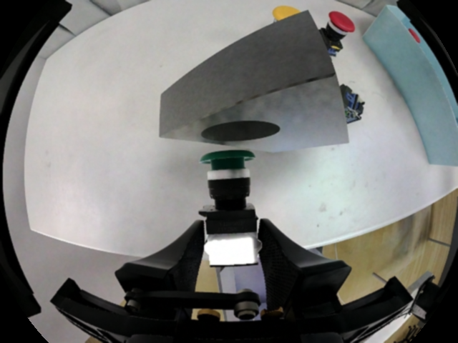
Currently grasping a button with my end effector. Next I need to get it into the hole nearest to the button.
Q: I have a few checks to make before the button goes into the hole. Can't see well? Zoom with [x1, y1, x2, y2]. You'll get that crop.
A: [160, 123, 380, 343]
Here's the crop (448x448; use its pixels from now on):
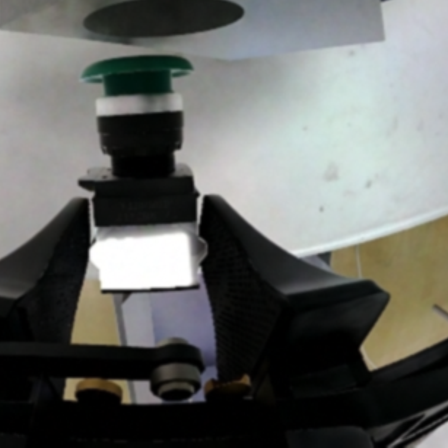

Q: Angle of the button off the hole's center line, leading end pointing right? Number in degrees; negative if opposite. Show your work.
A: Leading end at (137, 60)
50 mm back along its center line: (145, 205)
If it were straight, that would be at (146, 205)
The difference has a component of 0.8 px left
At about 2.9 px/mm, that's 0.8 / 2.9 = 0.3 mm
Its tail end leans asin(0.3 / 50) = 0° that way
=> 0

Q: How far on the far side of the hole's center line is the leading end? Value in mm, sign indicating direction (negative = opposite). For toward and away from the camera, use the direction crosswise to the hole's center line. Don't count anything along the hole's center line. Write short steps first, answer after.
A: Leading end at (137, 60), hole at (163, 20)
Gap along the axis ≈ 6.9 mm
Pushed straight in, it lands at (135, 40)
Its miss has a component of 17.6 px farther from the camera
Scale that way ≈ 0.69 px/mm
Offset = 17.6 / 0.69 = 25.5 mm
=> 25.5

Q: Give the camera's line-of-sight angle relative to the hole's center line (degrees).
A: 76°

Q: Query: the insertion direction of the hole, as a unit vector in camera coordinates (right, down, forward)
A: [-0.06, -1.00, 0.03]

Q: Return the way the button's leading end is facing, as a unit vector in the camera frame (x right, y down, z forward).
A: [-0.06, -1.00, 0.03]

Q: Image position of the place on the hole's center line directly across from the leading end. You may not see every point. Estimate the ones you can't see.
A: (165, 45)
